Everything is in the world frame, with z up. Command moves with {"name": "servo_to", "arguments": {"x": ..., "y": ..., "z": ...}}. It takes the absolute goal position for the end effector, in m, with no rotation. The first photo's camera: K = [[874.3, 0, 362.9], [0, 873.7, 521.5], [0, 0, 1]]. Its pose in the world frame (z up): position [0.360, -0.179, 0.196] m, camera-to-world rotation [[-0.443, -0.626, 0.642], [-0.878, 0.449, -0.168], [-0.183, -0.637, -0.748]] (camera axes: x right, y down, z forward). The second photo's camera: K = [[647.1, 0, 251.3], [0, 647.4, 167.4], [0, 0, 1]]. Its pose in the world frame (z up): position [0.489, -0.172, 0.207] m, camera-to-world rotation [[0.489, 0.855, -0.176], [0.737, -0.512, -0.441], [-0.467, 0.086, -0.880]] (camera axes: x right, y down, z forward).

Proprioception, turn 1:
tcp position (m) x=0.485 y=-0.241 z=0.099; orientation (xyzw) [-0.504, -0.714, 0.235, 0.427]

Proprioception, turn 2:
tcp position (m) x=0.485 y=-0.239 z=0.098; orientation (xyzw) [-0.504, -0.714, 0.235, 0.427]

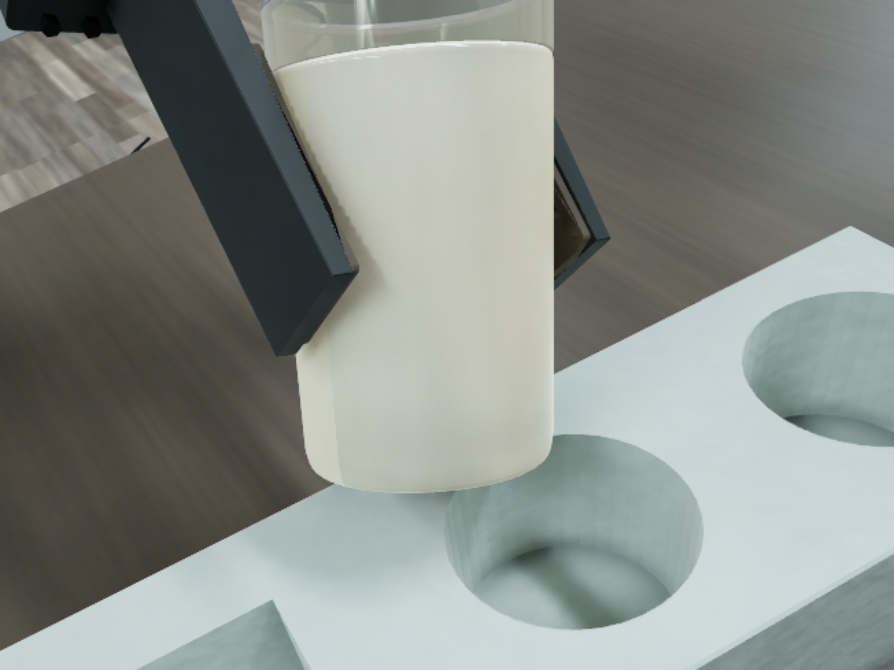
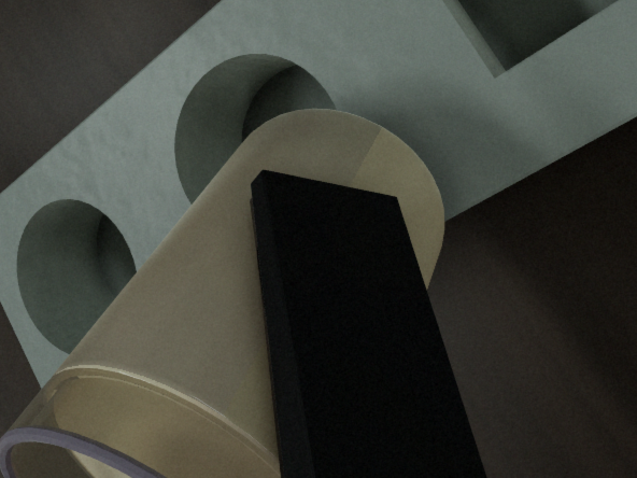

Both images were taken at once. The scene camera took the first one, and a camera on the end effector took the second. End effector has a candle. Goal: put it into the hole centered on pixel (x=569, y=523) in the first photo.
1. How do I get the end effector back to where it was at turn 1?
{"name": "servo_to", "arguments": {"x": 0.485, "y": -0.241, "z": 0.099}}

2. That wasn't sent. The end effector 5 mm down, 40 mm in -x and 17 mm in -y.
{"name": "servo_to", "arguments": {"x": 0.445, "y": -0.256, "z": 0.093}}

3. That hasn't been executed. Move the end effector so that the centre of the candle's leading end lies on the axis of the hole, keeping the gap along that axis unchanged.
{"name": "servo_to", "arguments": {"x": 0.462, "y": -0.257, "z": 0.098}}
